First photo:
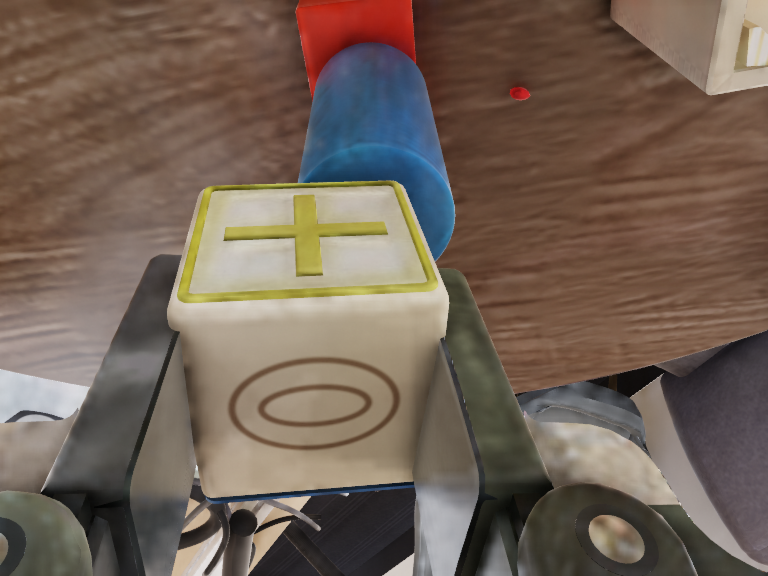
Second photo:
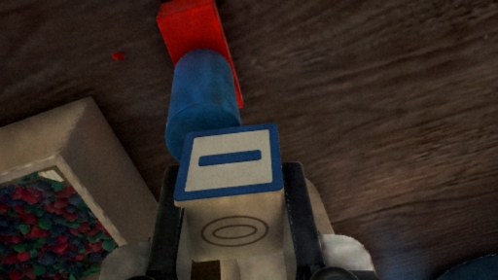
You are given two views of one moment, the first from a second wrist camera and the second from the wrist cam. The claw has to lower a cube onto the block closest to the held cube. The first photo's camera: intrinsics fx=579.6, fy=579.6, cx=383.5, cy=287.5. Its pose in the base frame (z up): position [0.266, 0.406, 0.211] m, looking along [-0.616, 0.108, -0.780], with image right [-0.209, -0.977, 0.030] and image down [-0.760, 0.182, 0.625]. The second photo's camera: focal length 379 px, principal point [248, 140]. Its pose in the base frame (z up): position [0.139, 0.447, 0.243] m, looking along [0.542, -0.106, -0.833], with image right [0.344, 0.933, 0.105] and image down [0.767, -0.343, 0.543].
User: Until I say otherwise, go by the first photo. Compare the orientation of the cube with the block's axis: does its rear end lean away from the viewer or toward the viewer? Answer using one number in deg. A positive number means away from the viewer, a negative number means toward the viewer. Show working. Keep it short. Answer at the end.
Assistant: If it were straight, the cube would be seen about 37° from end-on
It's seen about 30° from end-on
Its rear end leans 37 - 30 = 7° toward the viewer, so its leading end points away from the viewer
Final answer: -7
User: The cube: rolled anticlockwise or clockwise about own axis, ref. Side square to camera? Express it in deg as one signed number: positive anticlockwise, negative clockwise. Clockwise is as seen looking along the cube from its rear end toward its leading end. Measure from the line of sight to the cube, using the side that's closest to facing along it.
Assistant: 2
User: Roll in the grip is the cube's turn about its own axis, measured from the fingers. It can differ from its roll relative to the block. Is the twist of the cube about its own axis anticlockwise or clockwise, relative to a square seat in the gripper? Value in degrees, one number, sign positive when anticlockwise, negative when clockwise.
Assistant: 5
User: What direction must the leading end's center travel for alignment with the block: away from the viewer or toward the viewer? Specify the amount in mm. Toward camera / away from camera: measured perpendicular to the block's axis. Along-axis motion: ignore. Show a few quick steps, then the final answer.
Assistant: The first photo: leading end at [307, 271], block at [374, 224]
The second photo: leading end at [236, 161], block at [204, 139]
Let g be the gap along the axis, d the offset away from the first photo's camera, and s the offset to the right in the first photo
s ≈ -10.9 mm
In the first photo it looks 6.9 mm out along the axis: 0.54 g + 0.84 d + 0.08 s = 6.9
In the second photo it looks 7.8 mm out along the axis: 0.54 g - 0.84 d + 0.09 s = 7.8
Solving: g = 15.3 mm, d = -0.6 mm
Final answer: Away, 0.6 mm
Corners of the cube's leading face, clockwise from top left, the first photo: [197, 178], [404, 177], [395, 345], [222, 352]
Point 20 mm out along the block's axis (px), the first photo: [376, 295]
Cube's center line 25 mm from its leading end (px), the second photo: [237, 219]
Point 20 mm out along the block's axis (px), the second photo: [205, 171]
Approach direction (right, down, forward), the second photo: [-0.10, -0.54, 0.83]
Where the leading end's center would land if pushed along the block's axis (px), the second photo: [233, 137]
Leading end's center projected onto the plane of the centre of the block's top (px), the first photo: [313, 219]
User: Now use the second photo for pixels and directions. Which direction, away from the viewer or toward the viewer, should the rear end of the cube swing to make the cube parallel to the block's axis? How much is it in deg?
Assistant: Toward, 7 deg
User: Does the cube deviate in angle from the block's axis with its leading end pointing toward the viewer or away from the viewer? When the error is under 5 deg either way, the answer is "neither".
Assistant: Toward
